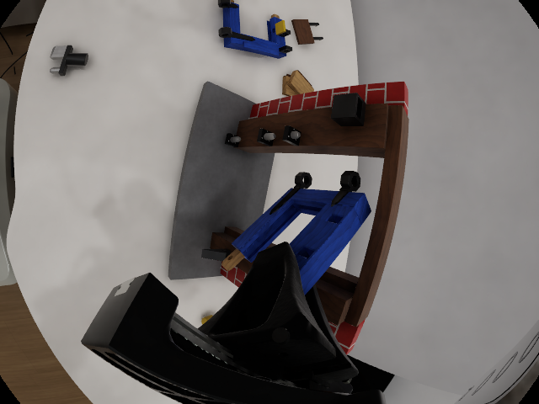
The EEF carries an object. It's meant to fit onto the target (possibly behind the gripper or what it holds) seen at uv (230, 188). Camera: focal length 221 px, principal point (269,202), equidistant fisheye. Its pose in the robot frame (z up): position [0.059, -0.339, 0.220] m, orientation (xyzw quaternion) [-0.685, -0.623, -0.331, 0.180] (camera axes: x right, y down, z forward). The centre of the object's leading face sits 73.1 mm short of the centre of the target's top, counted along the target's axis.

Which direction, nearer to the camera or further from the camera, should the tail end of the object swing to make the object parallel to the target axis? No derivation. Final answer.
Further
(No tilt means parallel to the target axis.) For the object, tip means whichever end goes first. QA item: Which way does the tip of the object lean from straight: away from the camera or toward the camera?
The tip leans 13.7° away from the camera.
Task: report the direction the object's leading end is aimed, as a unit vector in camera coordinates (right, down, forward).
[-0.50, -0.09, 0.86]
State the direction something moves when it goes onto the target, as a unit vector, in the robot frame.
[0.00, 0.00, -1.00]
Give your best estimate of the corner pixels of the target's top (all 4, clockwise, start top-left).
(207,80), (282,116), (251,272), (170,280)
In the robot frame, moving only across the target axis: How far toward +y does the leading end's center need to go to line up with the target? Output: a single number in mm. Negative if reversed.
9
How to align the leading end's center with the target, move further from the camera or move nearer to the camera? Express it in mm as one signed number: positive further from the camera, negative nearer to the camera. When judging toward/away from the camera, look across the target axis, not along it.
2
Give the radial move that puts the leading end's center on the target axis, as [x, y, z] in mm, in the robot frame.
[-18.6, 9.1, 0.0]
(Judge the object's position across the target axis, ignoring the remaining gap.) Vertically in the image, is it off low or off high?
Low
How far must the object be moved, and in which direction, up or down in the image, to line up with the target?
21 mm up
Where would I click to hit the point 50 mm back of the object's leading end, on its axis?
(303,232)
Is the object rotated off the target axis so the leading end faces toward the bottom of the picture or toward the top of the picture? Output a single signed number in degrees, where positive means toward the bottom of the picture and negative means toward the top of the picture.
1.4
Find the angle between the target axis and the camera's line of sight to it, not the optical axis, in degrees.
33.5°
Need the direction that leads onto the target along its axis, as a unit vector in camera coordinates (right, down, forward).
[-0.68, -0.17, 0.72]
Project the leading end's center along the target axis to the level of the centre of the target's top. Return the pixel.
(223,205)
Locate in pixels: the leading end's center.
(267,220)
